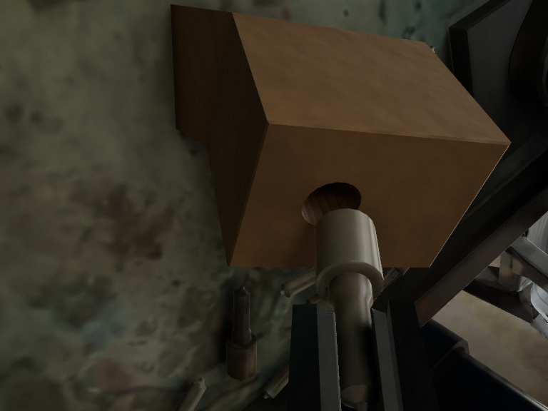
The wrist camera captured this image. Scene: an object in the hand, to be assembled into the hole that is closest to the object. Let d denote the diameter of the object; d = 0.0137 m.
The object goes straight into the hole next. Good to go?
No. Swing the object's tail end 11° right and 11° away from the camera, pivoting on its leading end. Then slide it straight in.

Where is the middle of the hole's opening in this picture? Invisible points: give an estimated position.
(331, 205)

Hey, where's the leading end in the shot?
(344, 231)

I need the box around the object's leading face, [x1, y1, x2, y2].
[314, 207, 374, 253]

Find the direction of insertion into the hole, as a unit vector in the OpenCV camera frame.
[-0.20, -0.68, 0.70]

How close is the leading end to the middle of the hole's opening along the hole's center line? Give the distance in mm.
9 mm

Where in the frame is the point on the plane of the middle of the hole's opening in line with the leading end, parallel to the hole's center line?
(333, 205)

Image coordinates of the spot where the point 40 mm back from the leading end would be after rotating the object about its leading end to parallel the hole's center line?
(410, 395)

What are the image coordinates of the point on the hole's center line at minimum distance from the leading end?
(342, 231)
